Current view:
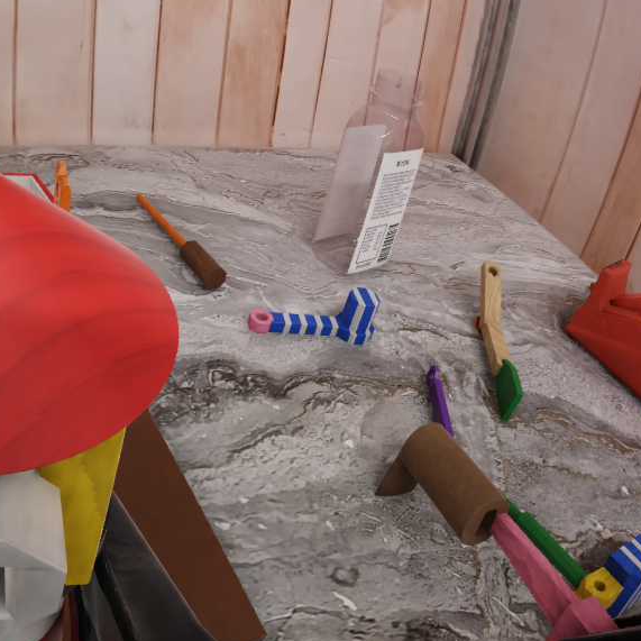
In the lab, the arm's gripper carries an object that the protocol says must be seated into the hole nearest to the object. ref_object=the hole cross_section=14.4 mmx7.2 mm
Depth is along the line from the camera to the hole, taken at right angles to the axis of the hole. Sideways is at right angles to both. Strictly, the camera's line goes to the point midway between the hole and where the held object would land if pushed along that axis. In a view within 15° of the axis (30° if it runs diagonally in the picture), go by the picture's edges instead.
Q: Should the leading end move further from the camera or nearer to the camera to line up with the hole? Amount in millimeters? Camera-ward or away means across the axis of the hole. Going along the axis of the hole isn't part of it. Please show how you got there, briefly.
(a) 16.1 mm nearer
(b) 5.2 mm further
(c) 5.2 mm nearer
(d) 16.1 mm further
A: Leading end at [497, 521], hole at [486, 523]
Gap along the axis ≈ 0.3 mm
Pushed straight in, it lands at [496, 520]
Its miss has a component of 5.6 px further from the camera
Scale that way ≈ 1.07 px/mm
Offset = 5.6 / 1.07 = 5.2 mm
Answer: c
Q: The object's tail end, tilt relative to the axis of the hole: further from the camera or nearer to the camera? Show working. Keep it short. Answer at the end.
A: Leading end at [497, 521]
50 mm back along its center line: [556, 600]
If it were straight, that would be at [558, 601]
The difference has a component of 1.3 px nearer to the camera
At about 0.83 px/mm, that's 1.3 / 0.83 = 1.6 mm
Its tail end leans asin(1.6 / 50) = 2° that way, so its leading end points further from the camera
Answer: nearer
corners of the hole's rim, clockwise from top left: [486, 511], [498, 508], [485, 534], [473, 537]
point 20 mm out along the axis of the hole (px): [509, 554]
